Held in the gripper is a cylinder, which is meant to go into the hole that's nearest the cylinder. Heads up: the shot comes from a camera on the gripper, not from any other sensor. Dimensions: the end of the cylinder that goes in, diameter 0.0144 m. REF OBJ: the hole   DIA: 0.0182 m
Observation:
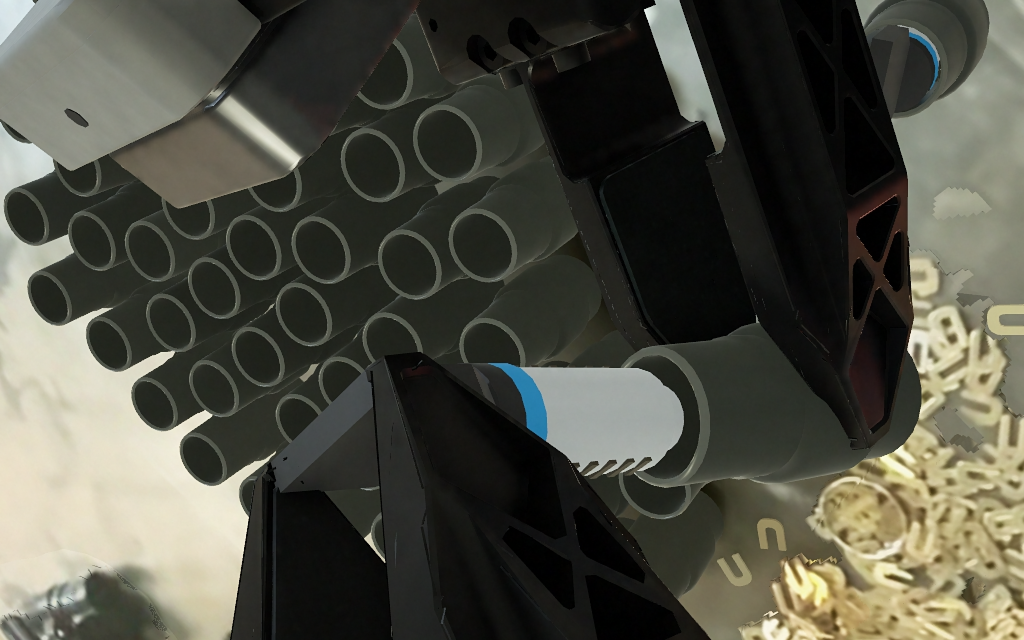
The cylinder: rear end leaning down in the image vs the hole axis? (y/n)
no

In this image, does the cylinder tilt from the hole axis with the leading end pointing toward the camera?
no

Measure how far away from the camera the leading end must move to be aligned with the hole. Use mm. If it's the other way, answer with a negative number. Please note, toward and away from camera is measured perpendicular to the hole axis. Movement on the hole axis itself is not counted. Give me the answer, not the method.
3

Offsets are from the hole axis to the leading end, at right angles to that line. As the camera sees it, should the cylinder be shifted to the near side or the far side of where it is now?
the far side
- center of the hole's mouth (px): (654, 417)
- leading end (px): (656, 418)
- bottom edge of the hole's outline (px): (662, 480)
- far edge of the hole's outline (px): (613, 422)
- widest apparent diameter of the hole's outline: 125 px
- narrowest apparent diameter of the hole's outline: 84 px
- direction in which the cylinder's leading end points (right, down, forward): [0.72, 0.03, 0.69]
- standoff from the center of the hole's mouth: 2 mm
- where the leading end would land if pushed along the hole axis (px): (666, 417)
